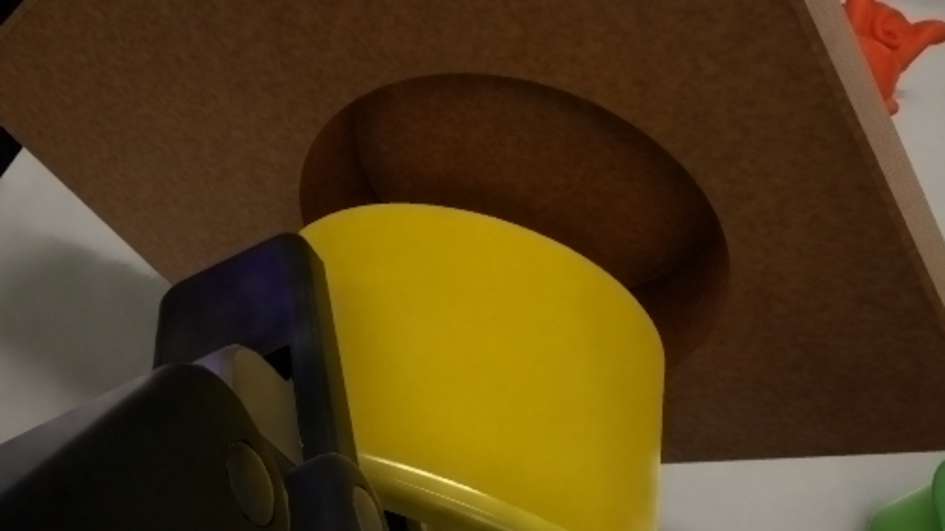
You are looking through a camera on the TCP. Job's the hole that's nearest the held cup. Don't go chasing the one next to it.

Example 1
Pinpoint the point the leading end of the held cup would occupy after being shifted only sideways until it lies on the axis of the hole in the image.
(483, 289)

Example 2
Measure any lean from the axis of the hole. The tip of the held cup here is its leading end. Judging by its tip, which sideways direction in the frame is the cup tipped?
Left

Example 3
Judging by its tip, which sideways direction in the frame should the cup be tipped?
Right

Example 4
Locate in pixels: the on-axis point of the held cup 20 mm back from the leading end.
(434, 422)

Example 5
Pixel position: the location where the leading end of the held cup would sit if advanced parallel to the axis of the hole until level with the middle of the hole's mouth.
(474, 292)

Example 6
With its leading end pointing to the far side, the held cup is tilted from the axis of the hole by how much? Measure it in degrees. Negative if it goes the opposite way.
-7

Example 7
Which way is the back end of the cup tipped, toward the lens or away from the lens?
Away from the lens

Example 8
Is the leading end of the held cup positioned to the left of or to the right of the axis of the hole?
Left

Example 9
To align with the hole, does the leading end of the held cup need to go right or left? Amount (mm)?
1.4 mm right

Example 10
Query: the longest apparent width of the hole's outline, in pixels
443

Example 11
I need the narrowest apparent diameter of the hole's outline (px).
299

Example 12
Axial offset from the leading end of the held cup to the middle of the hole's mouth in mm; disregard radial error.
7.4 mm

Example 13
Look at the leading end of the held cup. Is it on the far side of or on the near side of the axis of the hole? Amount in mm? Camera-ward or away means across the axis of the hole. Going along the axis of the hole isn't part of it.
10.7 mm to the far side

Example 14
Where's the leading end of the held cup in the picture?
(463, 321)

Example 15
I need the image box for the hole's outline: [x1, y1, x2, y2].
[299, 73, 728, 392]

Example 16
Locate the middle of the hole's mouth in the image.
(494, 259)

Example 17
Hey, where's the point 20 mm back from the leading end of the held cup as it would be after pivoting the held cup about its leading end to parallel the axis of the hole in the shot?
(429, 413)
